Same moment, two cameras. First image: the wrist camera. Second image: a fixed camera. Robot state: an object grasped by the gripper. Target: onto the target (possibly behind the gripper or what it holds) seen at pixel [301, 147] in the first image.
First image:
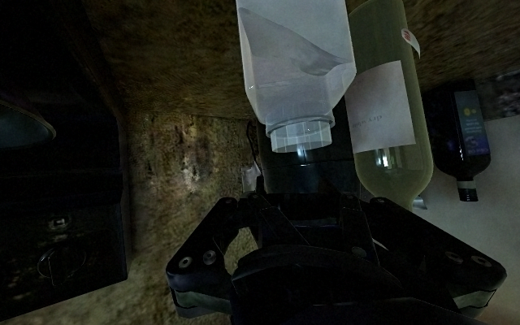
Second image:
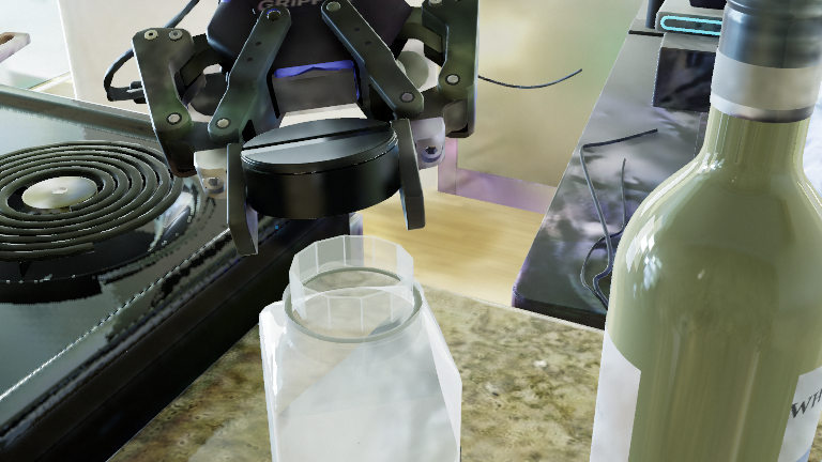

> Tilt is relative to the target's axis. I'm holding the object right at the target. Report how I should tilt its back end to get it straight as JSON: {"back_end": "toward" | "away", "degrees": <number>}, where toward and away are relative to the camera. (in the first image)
{"back_end": "away", "degrees": 8}
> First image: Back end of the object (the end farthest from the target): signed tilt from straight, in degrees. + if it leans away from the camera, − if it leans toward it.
-8°
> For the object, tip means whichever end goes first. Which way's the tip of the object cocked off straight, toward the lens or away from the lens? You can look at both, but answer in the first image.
Away
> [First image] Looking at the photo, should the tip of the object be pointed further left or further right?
It should be pointed further left.
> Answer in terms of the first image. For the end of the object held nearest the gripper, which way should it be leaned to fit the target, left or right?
right
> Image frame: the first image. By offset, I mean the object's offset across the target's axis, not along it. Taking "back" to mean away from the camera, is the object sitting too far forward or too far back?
too far back
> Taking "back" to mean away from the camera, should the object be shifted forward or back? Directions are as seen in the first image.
forward
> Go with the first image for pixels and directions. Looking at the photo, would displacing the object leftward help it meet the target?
No
